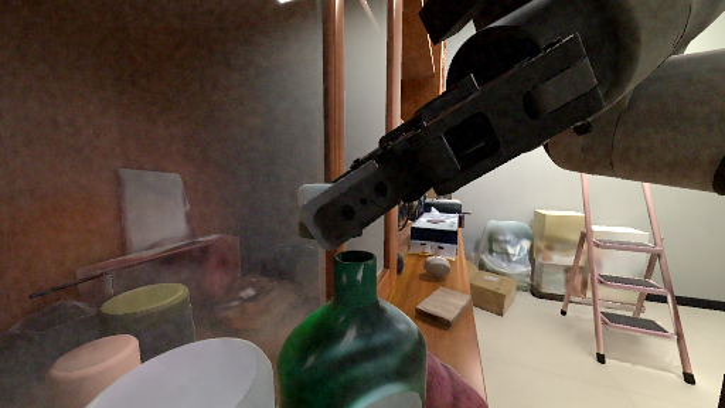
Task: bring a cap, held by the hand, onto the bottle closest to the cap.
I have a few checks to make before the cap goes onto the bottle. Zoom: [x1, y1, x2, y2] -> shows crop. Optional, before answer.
[250, 140, 400, 290]
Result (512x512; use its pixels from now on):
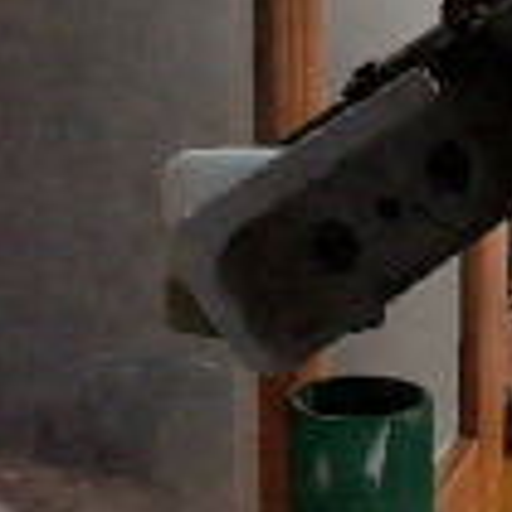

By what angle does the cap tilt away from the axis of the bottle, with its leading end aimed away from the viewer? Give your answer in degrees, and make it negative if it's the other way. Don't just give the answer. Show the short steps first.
If it were straight, the cap would be seen about 76° from end-on
It's seen about 81° from end-on
Its top leans 81 - 76 = 5° away from the viewer, so its leading end points toward the viewer
Answer: -5

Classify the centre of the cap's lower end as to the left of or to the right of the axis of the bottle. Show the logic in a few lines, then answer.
Leading end at [276, 320], bottle at [359, 397]
Gap along the axis ≈ 12.5 mm
Pushed straight on, it lands at [277, 404]
Its miss has a component of 81.8 px to the left
Scale that way ≈ 6.88 px/mm
Offset = 81.8 / 6.88 = 11.9 mm
Answer: Left
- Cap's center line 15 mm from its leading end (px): [277, 216]
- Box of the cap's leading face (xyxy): [163, 306, 385, 339]
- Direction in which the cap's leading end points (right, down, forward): [-0.01, 1.00, 0.03]
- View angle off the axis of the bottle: 71°
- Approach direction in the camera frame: [0.00, 0.99, 0.12]
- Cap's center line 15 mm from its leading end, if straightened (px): [275, 216]
